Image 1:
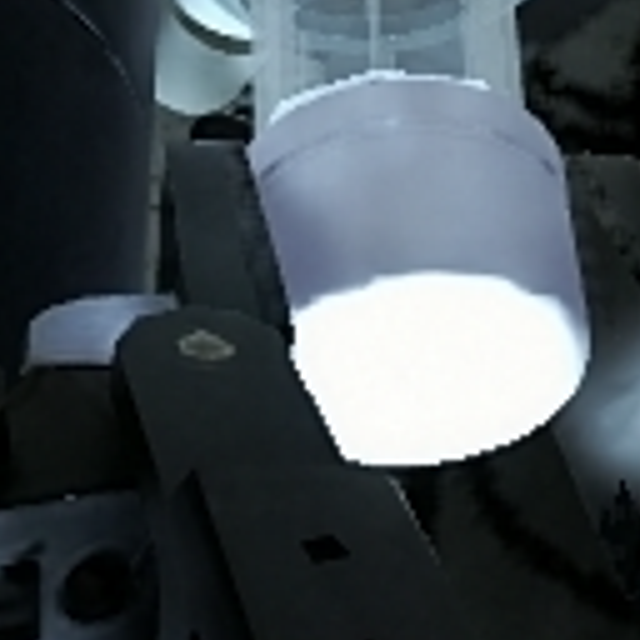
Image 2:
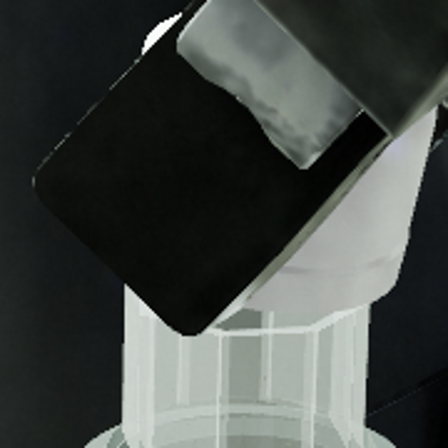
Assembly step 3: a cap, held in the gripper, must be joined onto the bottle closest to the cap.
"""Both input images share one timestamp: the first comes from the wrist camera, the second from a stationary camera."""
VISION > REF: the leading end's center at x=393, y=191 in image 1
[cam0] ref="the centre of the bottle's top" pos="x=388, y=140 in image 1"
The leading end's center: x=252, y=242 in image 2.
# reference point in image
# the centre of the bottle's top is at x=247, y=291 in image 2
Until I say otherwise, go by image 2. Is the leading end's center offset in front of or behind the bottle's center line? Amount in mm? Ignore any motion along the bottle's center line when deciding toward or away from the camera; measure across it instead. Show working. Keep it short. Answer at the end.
Image 2: leading end at x=252, y=242, bottle at x=247, y=291
Image 1: leading end at x=393, y=191, bottle at x=388, y=140
Let g be the gap along the axis, d the offset away from image 2's camera, and s the offset to the right in image 2
s ≈ 0.3 mm
In image 2 it looks 4.9 mm out along the axis: 0.93 g + 0.38 d = 4.9
In image 1 it looks 0.2 mm across the axis (right is positive): -0.97 d - 0.24 s = 0.2
Solving: g = 5.4 mm, d = -0.3 mm
=> in front, 0.3 mm
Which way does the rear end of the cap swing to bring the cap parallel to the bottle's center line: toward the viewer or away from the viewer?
away
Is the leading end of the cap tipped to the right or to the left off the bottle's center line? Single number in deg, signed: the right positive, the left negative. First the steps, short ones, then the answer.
Leading end at x=252, y=242
10 mm back along its center line: x=274, y=154
If it were straight, that would be at x=254, y=148
The difference has a component of 19.6 px to the right
At about 10.55 px/mm, that's 19.6 / 10.55 = 1.9 mm
Its rear end leans asin(1.9 / 10) = 11° that way, so its leading end points to the left
=> -11
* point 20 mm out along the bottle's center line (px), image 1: x=400, y=345
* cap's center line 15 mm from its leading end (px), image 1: x=410, y=329
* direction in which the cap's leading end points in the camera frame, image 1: [0.01, -0.78, 0.63]
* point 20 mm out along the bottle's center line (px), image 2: x=252, y=103
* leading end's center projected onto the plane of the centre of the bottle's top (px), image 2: x=250, y=292
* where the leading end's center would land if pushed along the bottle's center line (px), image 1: x=390, y=138
